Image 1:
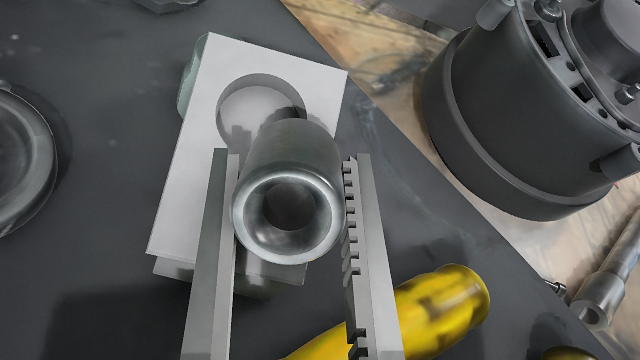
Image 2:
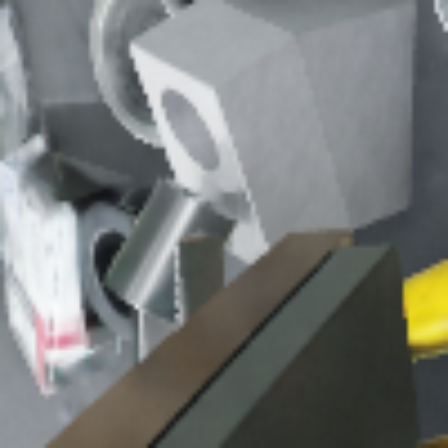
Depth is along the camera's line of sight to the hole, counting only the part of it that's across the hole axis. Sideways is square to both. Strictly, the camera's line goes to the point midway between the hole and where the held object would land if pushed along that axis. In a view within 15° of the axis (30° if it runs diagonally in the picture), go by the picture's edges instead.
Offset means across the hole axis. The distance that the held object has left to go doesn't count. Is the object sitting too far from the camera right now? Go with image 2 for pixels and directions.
No

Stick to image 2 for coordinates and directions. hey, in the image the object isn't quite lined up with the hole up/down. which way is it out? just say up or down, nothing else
down

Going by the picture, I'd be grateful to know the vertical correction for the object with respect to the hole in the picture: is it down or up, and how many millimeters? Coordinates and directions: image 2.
Up, 18.8 mm

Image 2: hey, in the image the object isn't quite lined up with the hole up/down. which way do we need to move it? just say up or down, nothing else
up

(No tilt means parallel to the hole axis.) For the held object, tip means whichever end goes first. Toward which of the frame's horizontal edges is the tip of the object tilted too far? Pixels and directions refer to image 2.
Toward the top edge

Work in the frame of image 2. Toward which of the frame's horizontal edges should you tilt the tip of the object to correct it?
Toward the bottom edge

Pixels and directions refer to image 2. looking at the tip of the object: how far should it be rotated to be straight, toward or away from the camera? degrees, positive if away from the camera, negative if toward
+24°
